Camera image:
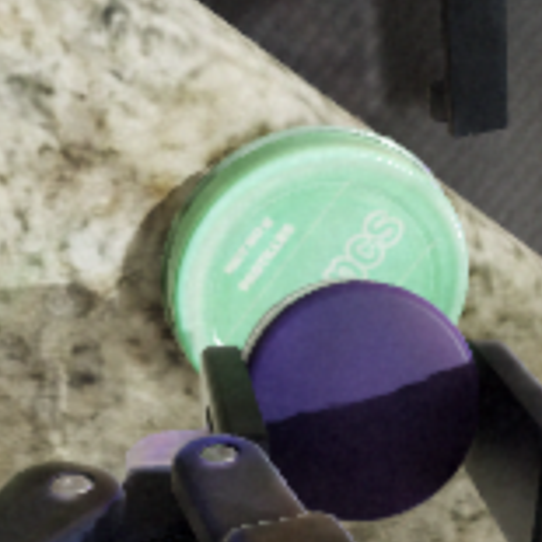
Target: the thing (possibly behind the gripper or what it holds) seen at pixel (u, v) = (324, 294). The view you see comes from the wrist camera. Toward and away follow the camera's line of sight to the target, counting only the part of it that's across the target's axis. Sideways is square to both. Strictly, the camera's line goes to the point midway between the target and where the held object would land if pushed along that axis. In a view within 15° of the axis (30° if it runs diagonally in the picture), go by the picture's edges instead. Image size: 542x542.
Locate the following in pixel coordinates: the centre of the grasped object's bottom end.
(345, 390)
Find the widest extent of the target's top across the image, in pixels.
306 px
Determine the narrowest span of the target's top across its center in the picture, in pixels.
266 px
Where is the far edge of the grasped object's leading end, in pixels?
(405, 483)
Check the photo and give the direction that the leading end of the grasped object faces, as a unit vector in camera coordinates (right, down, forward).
[-0.05, -0.06, 1.00]
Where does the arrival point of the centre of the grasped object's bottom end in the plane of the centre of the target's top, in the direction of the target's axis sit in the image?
(281, 274)
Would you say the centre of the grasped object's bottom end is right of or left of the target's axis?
left
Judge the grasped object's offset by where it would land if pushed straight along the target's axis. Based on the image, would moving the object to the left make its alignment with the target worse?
Yes
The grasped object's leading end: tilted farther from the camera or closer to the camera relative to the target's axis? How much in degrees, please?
farther, 22 deg
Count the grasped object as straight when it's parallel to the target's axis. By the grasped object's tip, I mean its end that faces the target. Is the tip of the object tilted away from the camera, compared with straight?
Yes
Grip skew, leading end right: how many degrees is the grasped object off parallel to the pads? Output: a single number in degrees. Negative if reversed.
0
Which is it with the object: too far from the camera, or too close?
Too close to the camera, 9.8 mm.
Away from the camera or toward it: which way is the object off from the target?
toward
